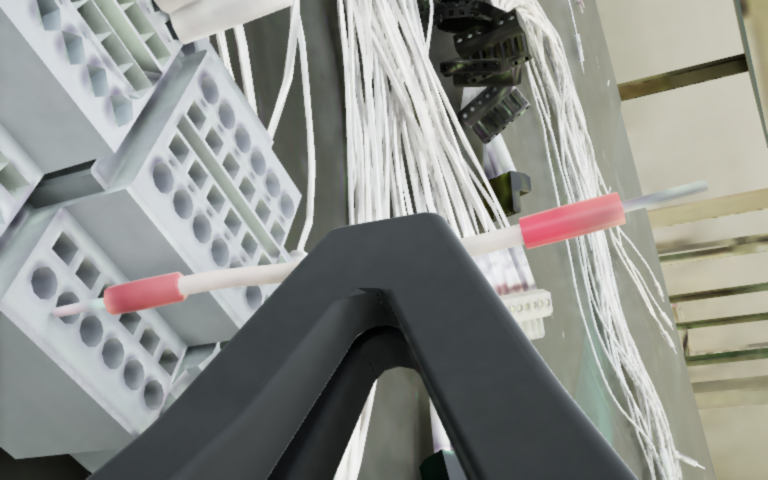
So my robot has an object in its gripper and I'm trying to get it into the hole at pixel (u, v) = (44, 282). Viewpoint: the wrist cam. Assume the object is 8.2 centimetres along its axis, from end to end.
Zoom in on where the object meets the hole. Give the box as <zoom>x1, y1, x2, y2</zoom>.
<zoom>0, 140, 320, 460</zoom>
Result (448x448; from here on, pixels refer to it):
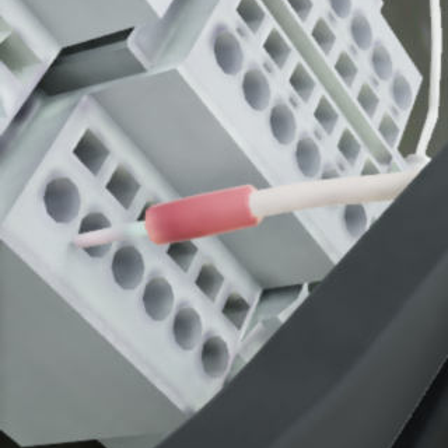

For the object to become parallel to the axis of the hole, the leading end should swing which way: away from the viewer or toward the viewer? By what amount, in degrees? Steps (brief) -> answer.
Leading end at (77, 241)
30 mm back along its center line: (375, 182)
If it were straight, that would be at (344, 188)
The difference has a component of 37.3 px away from the viewer
At about 6.27 px/mm, that's 37.3 / 6.27 = 5.9 mm
Its back end leans asin(5.9 / 30) = 11° that way, so its leading end points toward the viewer
Answer: 11 degrees away

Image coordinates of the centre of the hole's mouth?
(62, 199)

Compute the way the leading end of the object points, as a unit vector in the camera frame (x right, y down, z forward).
[-0.96, 0.19, 0.21]

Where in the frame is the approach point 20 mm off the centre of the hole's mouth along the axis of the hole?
(231, 162)

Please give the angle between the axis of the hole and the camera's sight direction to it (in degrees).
45

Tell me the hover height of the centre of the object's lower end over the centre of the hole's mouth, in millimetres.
1.0

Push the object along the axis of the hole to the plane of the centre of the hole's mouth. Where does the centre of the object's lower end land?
(69, 243)

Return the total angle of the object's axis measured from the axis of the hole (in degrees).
11
